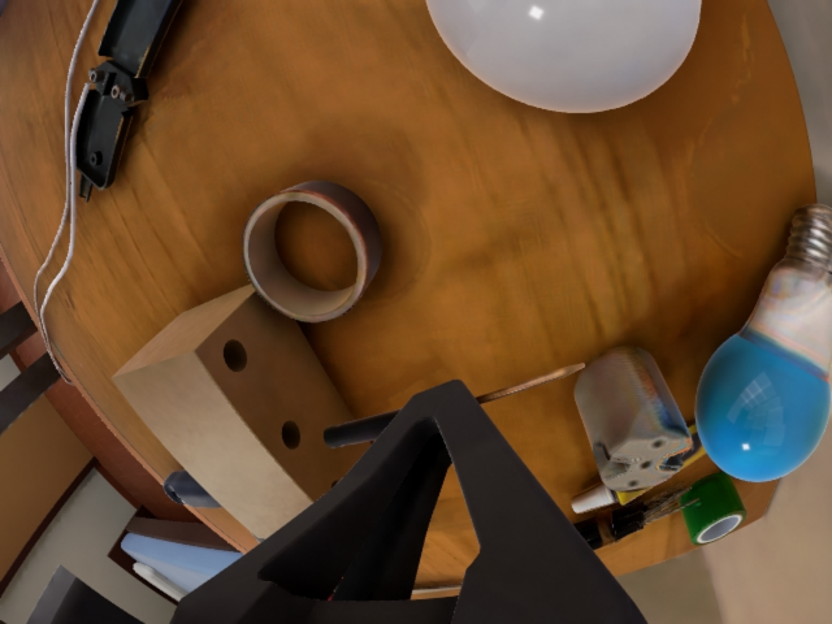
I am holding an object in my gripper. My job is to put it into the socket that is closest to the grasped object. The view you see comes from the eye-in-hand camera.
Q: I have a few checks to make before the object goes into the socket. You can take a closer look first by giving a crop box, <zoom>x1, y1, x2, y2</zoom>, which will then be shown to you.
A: <zoom>250, 360, 440, 550</zoom>
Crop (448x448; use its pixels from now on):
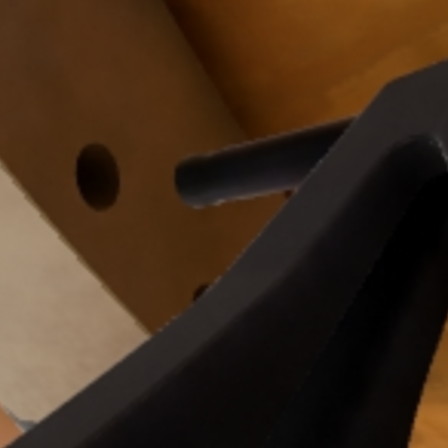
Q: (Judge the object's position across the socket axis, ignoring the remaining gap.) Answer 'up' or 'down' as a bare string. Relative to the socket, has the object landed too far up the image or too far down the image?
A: down
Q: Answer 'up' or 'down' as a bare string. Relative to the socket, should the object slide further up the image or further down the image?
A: up
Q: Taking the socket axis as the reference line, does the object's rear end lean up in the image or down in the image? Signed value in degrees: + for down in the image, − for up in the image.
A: -4
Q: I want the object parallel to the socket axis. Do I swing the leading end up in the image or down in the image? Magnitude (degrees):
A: Up, 4°
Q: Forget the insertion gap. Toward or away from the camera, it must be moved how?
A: Toward the camera
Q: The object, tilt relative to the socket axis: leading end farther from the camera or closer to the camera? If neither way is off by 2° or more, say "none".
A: Farther
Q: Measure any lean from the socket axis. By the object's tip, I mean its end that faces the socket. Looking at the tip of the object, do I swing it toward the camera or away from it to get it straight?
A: Toward
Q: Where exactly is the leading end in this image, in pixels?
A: (190, 182)
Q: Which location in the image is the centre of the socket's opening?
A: (98, 176)
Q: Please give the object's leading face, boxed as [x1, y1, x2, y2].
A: [170, 156, 209, 209]
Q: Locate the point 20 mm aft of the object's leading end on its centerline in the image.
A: (303, 157)
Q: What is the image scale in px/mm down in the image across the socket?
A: 7.0
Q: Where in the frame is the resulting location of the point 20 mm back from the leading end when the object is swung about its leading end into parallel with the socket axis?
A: (322, 166)
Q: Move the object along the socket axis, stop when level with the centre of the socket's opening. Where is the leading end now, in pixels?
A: (110, 190)
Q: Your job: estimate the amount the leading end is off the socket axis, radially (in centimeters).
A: 0.32 cm
